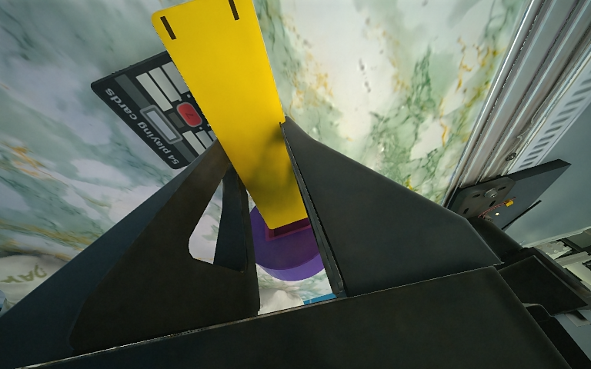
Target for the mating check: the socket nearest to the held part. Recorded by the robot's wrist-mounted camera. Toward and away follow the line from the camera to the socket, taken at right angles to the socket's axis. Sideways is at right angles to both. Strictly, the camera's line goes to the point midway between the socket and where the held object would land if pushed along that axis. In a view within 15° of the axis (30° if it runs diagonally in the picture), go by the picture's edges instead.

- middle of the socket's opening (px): (287, 218)
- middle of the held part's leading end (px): (287, 211)
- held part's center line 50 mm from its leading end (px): (262, 150)
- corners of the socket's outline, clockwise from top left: (267, 212), (303, 200), (310, 224), (268, 238)
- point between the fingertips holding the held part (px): (260, 138)
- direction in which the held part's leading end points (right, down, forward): [0.23, 0.73, 0.64]
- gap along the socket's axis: 13.4 mm
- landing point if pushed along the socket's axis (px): (293, 222)
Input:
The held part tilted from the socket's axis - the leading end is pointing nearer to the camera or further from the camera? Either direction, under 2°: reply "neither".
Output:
neither
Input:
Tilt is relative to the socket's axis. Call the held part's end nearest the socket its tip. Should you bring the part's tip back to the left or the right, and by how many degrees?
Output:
The right, 5°
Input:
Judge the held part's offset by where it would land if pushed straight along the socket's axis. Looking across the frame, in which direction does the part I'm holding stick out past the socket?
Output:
To the right.
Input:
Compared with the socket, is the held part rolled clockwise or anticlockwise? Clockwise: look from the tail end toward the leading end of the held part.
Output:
anticlockwise
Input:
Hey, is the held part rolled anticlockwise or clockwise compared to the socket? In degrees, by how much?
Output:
anticlockwise, 4°
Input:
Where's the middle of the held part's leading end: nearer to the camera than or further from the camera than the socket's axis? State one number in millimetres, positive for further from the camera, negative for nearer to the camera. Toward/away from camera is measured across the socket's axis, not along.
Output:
-6.4
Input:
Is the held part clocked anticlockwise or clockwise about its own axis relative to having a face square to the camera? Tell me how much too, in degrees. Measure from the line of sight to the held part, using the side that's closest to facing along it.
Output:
clockwise, 5°
